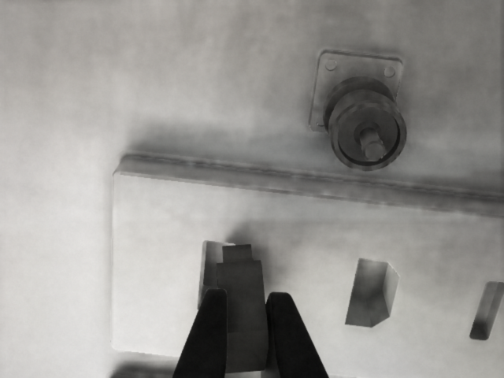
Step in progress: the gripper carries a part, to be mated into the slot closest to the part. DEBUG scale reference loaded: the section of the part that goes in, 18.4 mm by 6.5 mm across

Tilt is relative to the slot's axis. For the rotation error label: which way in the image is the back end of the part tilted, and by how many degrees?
Right, 7°

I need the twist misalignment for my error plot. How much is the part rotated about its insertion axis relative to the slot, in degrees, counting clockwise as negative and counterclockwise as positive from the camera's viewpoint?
8°

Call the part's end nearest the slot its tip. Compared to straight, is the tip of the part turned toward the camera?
No

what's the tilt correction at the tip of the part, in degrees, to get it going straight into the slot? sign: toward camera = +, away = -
+2°

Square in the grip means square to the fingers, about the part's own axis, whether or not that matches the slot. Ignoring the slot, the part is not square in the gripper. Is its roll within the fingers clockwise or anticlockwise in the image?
Anticlockwise

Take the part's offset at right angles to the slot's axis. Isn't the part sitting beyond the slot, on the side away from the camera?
No

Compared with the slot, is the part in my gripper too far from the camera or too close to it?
It's too close to the camera.

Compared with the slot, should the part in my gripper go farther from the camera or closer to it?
It should go farther from the camera.

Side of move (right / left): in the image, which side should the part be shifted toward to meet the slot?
Left
